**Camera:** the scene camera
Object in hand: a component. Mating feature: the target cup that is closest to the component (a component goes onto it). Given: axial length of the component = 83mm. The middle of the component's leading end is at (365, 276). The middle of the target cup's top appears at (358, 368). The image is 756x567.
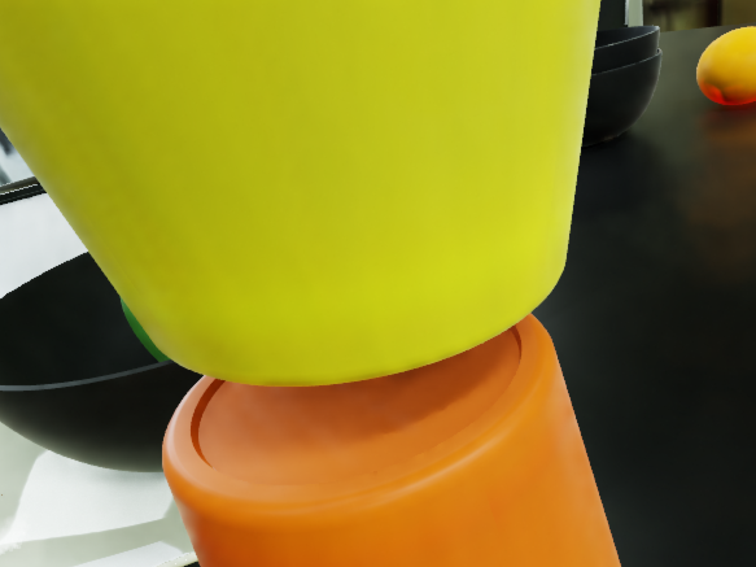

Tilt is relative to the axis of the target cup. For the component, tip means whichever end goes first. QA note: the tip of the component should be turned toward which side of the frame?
Right
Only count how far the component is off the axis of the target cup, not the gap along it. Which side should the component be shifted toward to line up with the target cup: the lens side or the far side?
the lens side
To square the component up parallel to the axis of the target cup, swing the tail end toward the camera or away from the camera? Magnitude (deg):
away, 3°
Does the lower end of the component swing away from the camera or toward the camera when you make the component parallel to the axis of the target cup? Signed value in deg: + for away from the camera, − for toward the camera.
-3
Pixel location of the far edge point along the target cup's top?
(340, 297)
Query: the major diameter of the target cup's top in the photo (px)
410 px
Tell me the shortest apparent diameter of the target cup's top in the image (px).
198 px
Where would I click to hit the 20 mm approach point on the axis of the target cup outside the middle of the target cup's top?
(312, 231)
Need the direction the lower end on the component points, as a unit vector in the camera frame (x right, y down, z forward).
[0.10, 0.82, 0.56]
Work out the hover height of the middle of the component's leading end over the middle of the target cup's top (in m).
0.0111 m
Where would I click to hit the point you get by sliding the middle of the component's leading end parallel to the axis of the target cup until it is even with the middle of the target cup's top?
(386, 344)
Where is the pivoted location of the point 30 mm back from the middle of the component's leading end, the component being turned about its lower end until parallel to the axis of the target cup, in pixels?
(290, 28)
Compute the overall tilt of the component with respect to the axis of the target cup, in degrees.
5°
